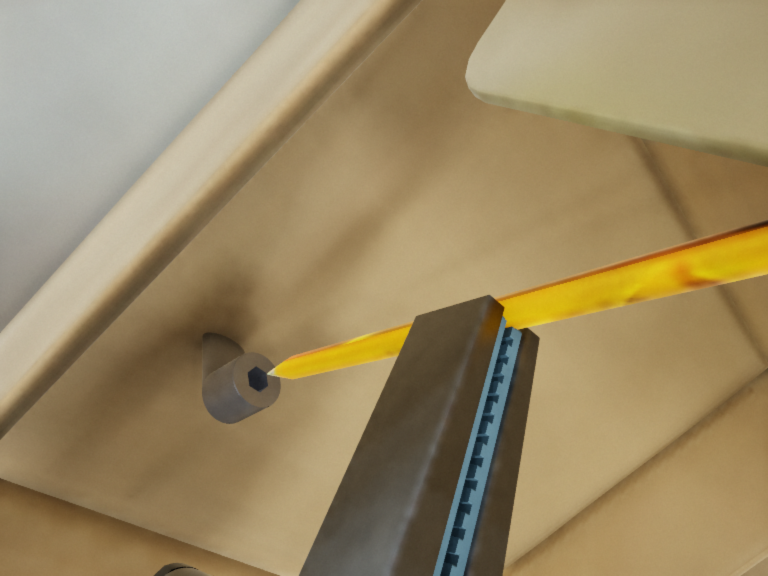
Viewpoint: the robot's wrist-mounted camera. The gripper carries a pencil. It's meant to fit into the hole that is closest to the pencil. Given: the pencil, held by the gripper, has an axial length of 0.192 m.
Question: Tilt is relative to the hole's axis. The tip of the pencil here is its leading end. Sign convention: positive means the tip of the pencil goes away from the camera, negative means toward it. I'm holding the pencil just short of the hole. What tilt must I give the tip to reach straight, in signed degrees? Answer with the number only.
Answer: -18.0
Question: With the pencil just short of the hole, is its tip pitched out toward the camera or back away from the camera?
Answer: Back away from the camera
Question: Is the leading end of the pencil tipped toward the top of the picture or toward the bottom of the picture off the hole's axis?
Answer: up
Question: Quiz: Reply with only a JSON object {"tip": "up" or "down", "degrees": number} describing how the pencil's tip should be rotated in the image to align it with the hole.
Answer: {"tip": "down", "degrees": 6.5}
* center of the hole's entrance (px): [257, 379]
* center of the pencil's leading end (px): [267, 373]
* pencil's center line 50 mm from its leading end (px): [341, 355]
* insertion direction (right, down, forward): [-0.74, 0.42, 0.53]
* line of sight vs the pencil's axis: 26.5°
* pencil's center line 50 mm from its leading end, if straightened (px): [364, 320]
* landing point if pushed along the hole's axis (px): [257, 379]
